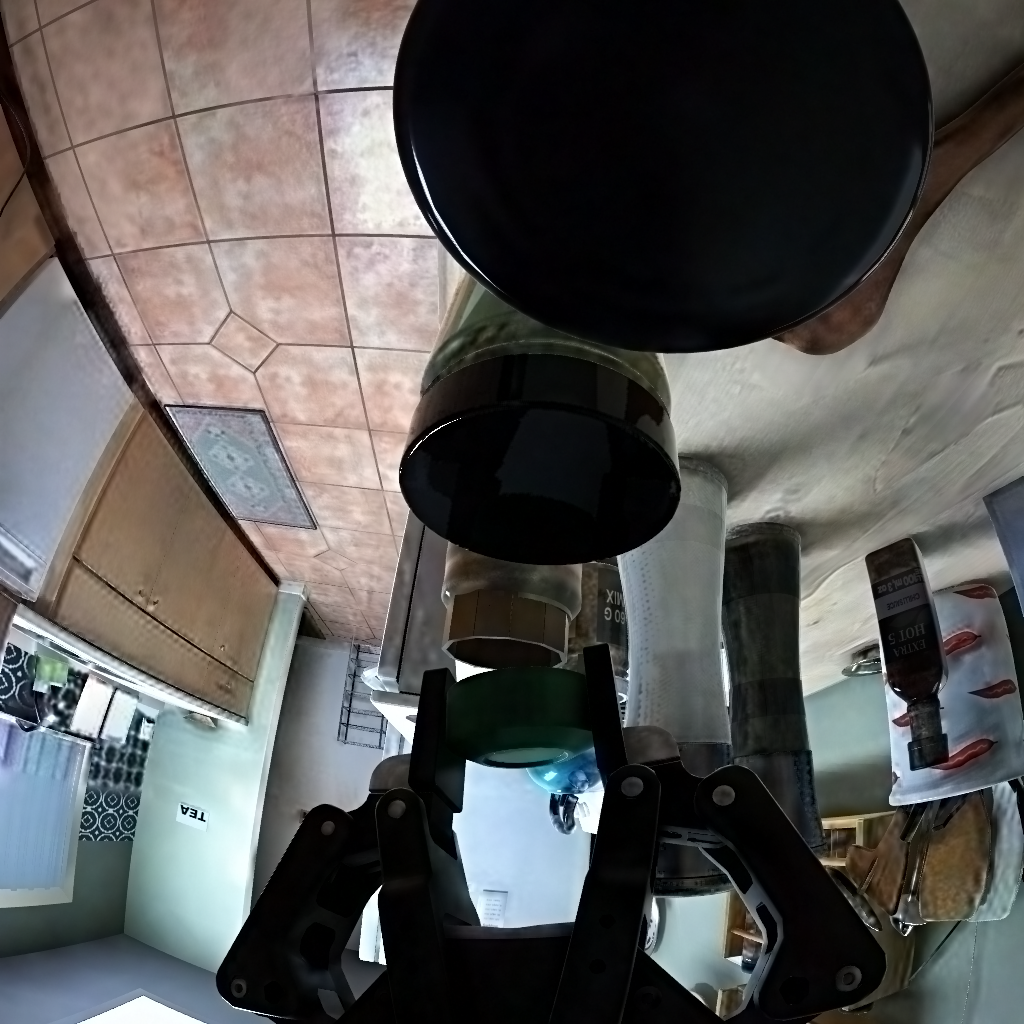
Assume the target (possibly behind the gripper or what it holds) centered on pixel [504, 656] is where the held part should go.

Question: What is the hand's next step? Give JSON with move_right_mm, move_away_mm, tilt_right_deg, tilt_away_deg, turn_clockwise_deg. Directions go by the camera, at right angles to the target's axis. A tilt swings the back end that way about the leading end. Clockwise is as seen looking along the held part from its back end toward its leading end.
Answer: {"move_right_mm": -5.6, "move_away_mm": -1.3, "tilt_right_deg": -8, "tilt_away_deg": 8, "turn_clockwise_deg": 0}
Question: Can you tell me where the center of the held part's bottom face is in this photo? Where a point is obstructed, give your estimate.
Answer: (521, 694)
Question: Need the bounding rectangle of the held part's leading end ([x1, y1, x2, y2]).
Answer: [446, 665, 594, 716]
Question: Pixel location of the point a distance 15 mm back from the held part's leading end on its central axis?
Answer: (524, 746)
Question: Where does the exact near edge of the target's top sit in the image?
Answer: (504, 637)
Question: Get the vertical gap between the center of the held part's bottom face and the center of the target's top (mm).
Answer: 10.2 mm
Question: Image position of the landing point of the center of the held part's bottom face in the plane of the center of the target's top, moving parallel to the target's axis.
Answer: (524, 659)
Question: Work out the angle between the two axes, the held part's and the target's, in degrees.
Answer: 11 degrees
